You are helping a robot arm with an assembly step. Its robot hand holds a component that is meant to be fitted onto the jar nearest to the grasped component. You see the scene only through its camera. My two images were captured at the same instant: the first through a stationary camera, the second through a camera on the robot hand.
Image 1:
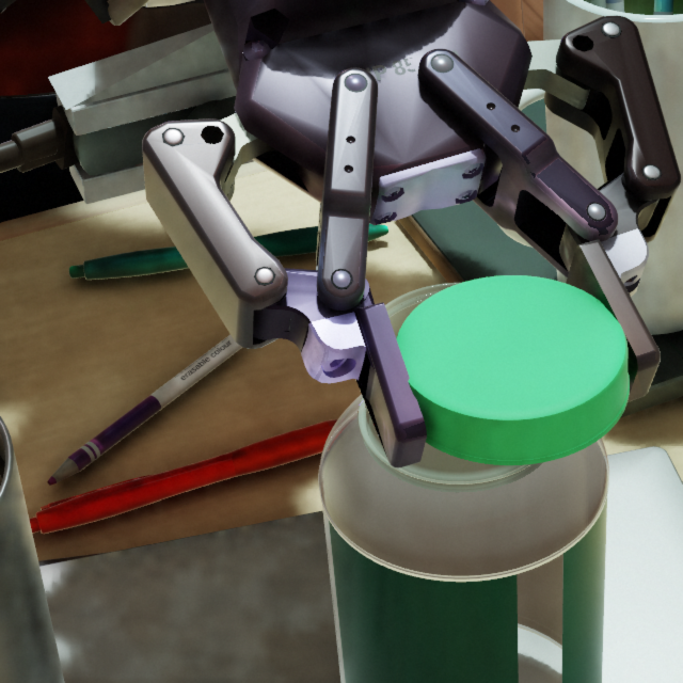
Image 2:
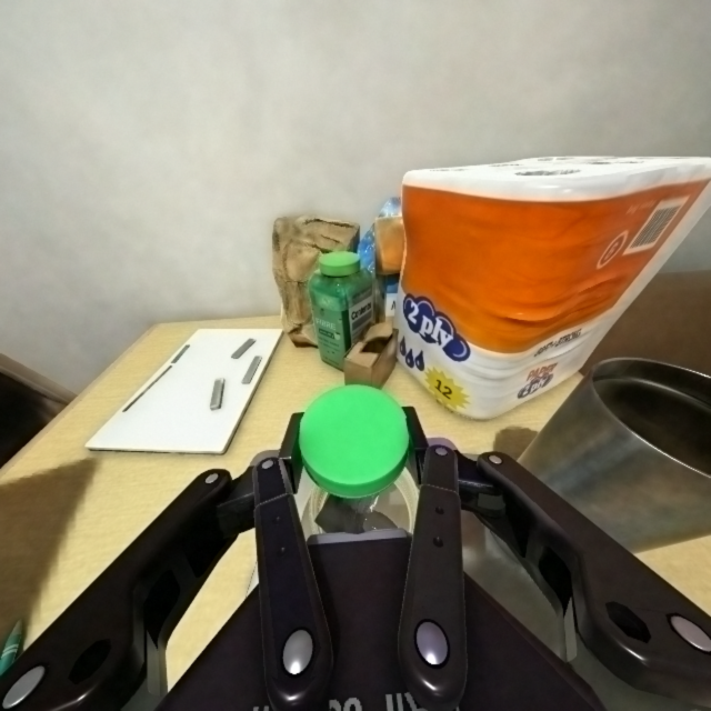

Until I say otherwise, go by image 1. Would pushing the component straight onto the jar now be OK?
Not yet. Shift the component 13.3 mm to the left and 24.1 mm away from the viewer. Then guide it straight on.
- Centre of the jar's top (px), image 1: (458, 341)
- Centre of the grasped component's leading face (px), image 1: (510, 385)
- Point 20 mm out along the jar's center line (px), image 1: (455, 281)
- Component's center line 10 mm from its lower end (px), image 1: (510, 354)
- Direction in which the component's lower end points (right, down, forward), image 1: [0.07, 0.78, 0.63]
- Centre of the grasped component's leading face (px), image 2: (354, 439)
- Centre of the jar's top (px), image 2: (364, 496)
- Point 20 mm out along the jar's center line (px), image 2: (364, 478)
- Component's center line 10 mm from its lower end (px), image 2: (353, 429)
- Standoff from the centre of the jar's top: 5.0 mm
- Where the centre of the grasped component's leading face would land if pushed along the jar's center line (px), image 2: (354, 443)
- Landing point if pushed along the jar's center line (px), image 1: (511, 400)
